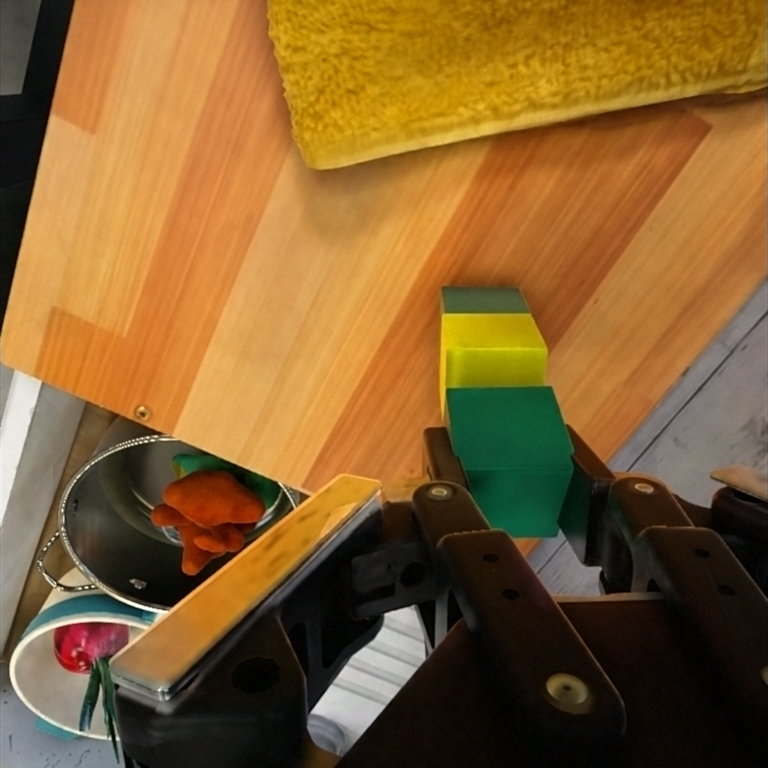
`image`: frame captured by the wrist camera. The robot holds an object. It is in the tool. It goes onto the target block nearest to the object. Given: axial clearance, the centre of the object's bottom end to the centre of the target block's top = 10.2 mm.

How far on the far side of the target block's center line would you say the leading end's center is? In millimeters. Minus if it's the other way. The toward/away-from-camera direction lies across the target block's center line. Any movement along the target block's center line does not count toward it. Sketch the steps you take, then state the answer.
Leading end at x=492, y=423, target block at x=494, y=394
Gap along the axis ≈ 10.2 mm
Pushed straight on, it lands at x=488, y=405
Its miss has a component of 10.0 px farther from the camera
Scale that way ≈ 2.9 px/mm
Offset = 10.0 / 2.9 = 3.4 mm
Answer: +3.4
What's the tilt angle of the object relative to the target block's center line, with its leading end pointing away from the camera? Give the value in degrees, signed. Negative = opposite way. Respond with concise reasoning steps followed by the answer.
Leading end at x=492, y=423
20 mm back along its center line: x=504, y=478
If it were straight, that would be at x=502, y=463
The difference has a component of 16.4 px farther from the camera
At about 3.15 px/mm, that's 16.4 / 3.15 = 5.2 mm
Its back end leans asin(5.2 / 20) = 15° that way, so its leading end points closer to the camera
Answer: -15
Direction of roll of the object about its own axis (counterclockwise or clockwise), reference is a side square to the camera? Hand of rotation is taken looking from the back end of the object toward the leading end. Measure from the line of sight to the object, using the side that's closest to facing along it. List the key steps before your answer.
Across its leading end, its midline runs from x=442, y=424 to x=543, y=422
Square to the camera, that would run from x=442, y=433 to x=544, y=413
So it's rolled about 15° clockwise
Answer: Clockwise
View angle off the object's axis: 47°
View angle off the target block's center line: 29°
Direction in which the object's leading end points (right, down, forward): [-0.02, -0.67, 0.74]
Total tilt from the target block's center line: 15°
